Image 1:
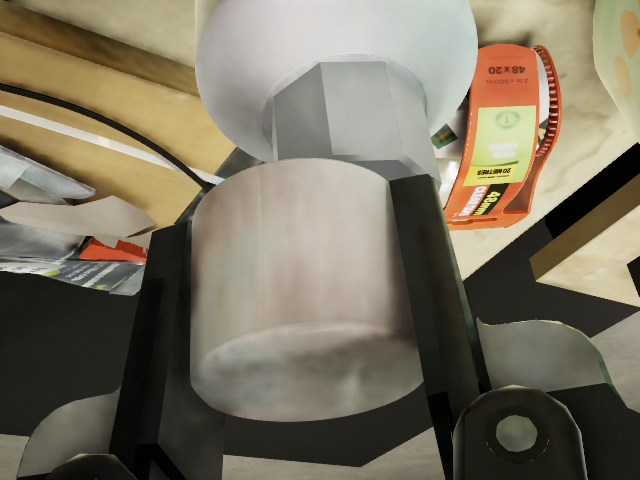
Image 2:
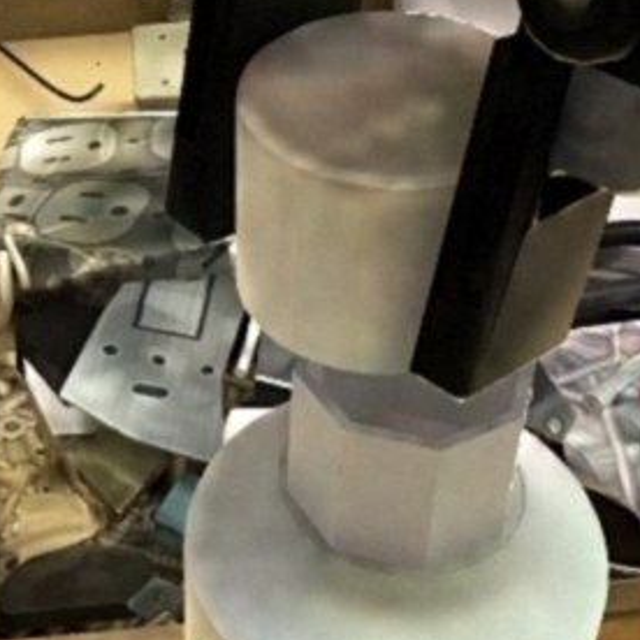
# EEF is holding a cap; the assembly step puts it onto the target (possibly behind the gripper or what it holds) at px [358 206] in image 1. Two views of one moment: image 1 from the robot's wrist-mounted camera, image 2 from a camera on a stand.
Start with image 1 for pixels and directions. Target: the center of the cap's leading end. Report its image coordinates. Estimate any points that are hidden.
(299, 224)

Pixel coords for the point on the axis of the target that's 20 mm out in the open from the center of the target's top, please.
(376, 317)

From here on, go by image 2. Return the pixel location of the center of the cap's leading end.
(379, 278)

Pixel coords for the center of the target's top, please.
(415, 361)

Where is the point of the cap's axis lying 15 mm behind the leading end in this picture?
(387, 171)

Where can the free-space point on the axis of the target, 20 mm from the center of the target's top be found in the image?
(434, 218)

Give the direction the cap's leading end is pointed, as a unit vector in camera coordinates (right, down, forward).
[0.05, 0.76, 0.65]

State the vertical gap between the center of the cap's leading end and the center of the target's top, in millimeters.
4.1

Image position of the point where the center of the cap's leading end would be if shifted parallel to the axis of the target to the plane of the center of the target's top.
(376, 306)

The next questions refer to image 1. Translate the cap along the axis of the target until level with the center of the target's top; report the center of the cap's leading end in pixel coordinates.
(297, 203)

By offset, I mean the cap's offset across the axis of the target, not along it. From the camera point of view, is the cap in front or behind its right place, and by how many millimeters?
In front, 2.8 mm

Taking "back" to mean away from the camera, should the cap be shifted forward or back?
back

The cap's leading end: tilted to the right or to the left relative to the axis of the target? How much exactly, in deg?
0.6° right
